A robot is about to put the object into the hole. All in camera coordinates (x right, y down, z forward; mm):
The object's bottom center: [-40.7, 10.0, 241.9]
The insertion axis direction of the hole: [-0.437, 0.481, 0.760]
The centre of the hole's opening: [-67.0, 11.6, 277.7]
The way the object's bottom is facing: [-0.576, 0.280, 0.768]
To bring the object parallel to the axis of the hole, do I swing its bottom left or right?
right
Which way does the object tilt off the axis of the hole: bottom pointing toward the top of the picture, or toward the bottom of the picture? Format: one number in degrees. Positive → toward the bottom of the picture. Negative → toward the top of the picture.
-10.0
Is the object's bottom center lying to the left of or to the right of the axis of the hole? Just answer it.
right
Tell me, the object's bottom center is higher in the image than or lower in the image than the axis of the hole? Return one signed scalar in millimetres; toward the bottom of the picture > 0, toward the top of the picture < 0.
18
